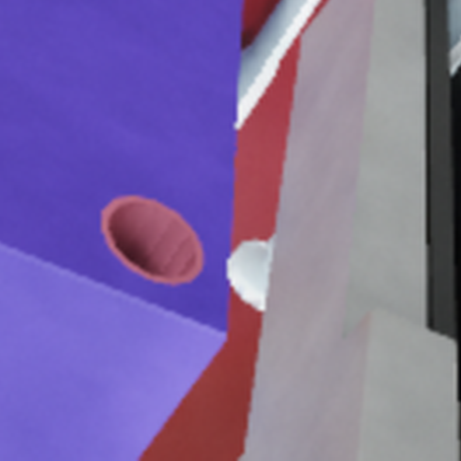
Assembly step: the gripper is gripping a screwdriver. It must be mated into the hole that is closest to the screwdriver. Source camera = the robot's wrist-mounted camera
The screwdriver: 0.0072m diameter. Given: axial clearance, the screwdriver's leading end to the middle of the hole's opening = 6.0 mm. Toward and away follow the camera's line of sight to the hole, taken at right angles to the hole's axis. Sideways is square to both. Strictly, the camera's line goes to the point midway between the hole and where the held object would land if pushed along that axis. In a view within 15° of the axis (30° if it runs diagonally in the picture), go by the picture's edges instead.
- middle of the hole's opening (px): (152, 239)
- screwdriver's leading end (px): (259, 285)
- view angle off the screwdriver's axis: 54°
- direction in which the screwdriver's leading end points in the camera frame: [-0.52, 0.73, 0.44]
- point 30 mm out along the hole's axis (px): (310, 12)
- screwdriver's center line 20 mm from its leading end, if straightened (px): (370, 134)
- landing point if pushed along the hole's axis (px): (227, 328)

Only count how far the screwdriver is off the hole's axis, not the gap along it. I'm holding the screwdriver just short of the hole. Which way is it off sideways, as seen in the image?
Right.

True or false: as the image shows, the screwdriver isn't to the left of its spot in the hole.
True

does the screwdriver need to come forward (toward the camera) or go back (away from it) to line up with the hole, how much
back, 4.0 mm

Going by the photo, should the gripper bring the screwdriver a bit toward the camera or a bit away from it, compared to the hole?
A bit away from the camera, 4.0 mm.

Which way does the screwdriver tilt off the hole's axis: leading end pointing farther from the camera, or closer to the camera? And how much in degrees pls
1° closer

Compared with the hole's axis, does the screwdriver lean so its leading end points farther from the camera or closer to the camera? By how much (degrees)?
1° closer
